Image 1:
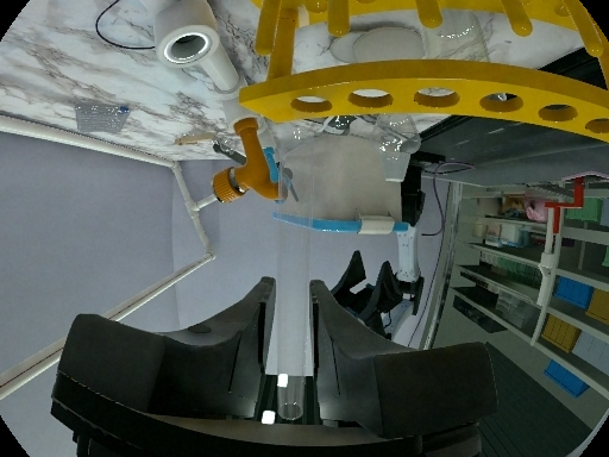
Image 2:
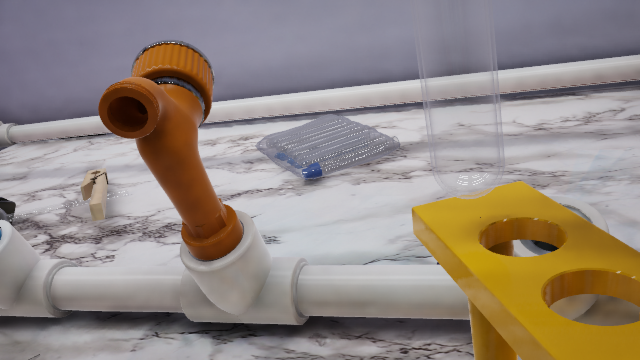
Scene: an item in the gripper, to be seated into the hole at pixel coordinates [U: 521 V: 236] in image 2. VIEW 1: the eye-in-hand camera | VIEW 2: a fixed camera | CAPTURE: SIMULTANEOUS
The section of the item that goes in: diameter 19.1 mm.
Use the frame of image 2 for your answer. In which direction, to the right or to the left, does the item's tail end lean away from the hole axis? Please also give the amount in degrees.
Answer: 1 degree left
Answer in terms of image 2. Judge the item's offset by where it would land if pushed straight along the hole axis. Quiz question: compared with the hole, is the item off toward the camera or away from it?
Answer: Away from it
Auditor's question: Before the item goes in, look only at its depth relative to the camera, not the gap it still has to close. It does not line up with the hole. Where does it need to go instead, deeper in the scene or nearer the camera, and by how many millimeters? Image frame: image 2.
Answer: Nearer the camera, 7.1 mm
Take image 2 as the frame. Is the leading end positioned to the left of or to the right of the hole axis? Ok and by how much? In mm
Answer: 12.5 mm left
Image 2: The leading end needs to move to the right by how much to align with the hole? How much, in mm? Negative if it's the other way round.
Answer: 12.5
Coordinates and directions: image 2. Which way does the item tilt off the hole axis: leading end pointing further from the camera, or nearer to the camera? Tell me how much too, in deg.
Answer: 1 degree further
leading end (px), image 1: (298, 128)
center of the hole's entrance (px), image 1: (311, 105)
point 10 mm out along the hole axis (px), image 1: (310, 122)
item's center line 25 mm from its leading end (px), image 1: (296, 170)
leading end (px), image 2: (470, 195)
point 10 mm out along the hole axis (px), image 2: (519, 202)
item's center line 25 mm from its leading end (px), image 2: (461, 110)
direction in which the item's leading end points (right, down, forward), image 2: [0.19, 0.92, 0.36]
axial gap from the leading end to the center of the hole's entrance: 9.5 mm
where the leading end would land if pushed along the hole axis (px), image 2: (473, 226)
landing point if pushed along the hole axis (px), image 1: (299, 113)
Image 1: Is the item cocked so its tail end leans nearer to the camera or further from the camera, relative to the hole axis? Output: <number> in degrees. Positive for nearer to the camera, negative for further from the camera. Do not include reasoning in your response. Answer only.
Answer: -1
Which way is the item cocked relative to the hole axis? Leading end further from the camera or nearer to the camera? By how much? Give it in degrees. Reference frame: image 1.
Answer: 1 degree nearer
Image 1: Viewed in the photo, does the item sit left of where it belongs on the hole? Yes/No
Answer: Yes
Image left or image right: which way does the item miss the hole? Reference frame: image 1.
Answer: Image left
